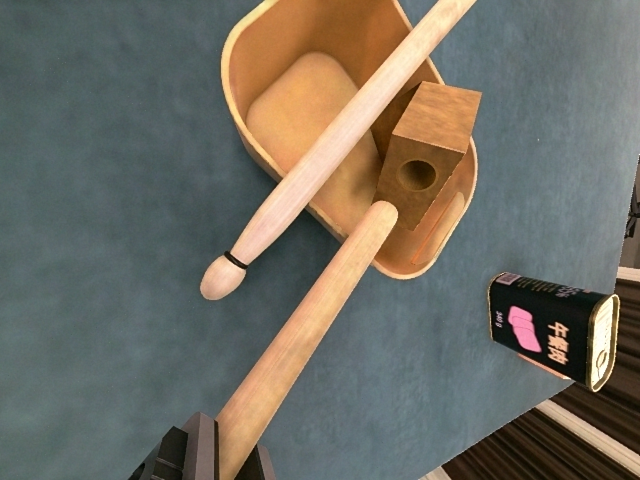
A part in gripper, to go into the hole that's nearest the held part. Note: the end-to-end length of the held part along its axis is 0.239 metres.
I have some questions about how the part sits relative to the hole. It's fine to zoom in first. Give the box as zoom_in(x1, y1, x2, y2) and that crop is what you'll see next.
zoom_in(290, 120, 490, 320)
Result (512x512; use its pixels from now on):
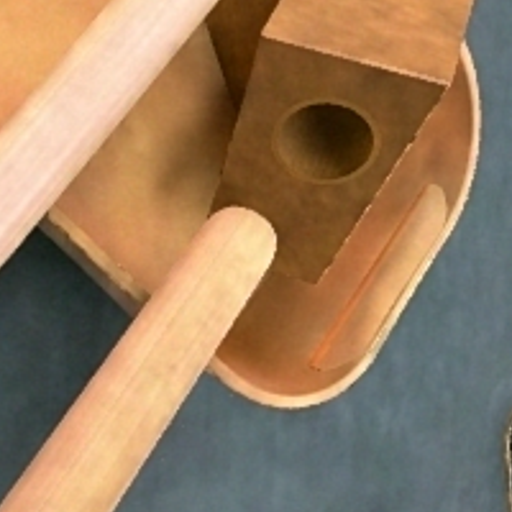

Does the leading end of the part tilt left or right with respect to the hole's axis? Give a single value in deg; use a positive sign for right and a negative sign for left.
7

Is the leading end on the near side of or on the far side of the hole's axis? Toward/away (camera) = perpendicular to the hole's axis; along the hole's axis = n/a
far side

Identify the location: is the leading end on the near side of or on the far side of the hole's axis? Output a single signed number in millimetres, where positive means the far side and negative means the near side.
15
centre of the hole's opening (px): [323, 143]
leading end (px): [246, 228]
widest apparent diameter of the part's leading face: 67 px
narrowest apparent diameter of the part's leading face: 46 px
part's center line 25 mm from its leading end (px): [189, 313]
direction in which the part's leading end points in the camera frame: [0.57, -0.70, 0.42]
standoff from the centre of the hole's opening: 13 mm
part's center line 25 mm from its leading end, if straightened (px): [204, 320]
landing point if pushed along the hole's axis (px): [265, 187]
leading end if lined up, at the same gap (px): [304, 188]
